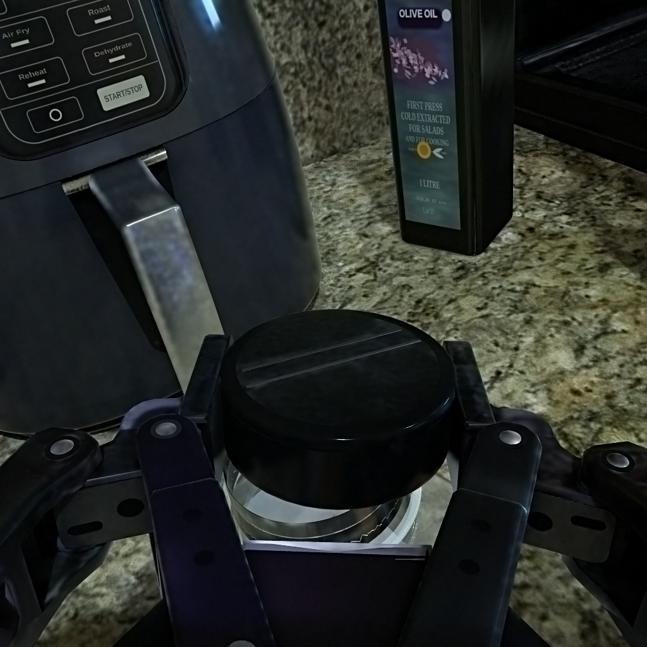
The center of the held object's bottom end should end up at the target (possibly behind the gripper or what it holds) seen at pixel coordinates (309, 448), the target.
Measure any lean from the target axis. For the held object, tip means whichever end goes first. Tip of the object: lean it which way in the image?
Right
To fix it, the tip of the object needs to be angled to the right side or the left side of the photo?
It needs to be angled to the right side.
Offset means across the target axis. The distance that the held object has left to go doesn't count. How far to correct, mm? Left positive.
7.7 mm
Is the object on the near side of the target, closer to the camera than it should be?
Yes
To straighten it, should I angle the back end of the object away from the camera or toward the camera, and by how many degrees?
Toward the camera, 6 degrees
